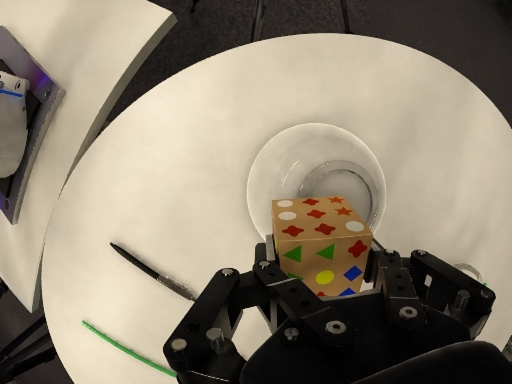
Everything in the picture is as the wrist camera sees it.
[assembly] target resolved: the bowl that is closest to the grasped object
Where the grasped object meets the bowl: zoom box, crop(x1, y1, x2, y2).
crop(180, 120, 410, 350)
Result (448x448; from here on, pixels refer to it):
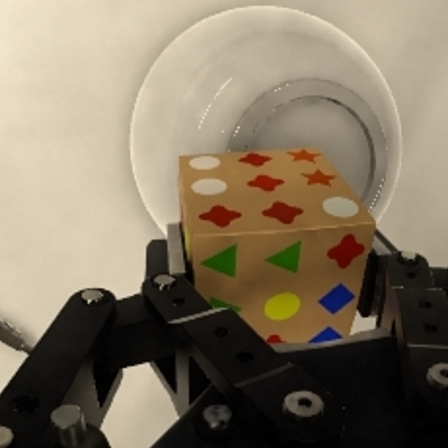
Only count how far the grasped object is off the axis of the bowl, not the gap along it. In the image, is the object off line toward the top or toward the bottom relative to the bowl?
Toward the bottom
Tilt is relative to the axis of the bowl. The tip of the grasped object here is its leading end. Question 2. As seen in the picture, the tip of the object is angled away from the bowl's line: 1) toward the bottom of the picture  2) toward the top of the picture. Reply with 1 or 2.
2
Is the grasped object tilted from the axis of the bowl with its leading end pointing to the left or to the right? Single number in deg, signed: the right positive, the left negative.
+1
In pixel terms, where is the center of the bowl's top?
(309, 167)
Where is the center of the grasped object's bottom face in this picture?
(247, 212)
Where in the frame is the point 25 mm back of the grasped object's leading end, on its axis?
(260, 249)
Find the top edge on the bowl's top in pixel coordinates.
(312, 96)
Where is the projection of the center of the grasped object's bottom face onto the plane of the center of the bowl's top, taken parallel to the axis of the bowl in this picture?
(242, 205)
